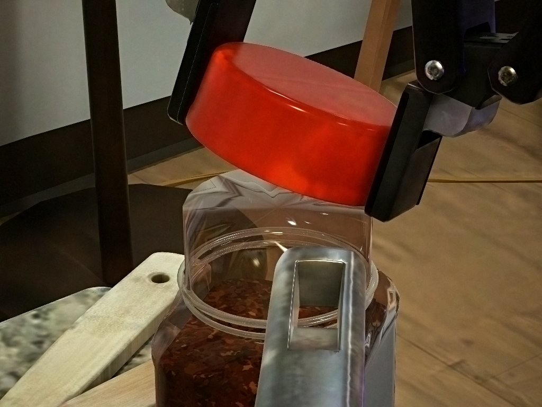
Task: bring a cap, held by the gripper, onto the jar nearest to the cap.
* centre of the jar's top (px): [277, 206]
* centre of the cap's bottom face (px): [284, 159]
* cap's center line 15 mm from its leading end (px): [304, 108]
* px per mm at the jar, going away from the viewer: 1.8
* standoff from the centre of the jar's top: 11.9 mm
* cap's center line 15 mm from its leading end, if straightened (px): [284, 107]
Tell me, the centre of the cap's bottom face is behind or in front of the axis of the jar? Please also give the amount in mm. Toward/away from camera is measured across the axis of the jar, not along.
4.3 mm behind
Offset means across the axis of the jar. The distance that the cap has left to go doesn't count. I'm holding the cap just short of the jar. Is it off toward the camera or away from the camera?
It's off away from the camera.
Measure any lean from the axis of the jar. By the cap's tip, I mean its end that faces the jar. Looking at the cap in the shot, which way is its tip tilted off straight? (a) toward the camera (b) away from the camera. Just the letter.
a
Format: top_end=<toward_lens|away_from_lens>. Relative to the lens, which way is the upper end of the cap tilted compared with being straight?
top_end=away_from_lens
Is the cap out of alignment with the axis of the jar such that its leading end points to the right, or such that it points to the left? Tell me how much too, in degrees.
21 degrees left
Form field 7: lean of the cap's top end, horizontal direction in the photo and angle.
Right, 21°
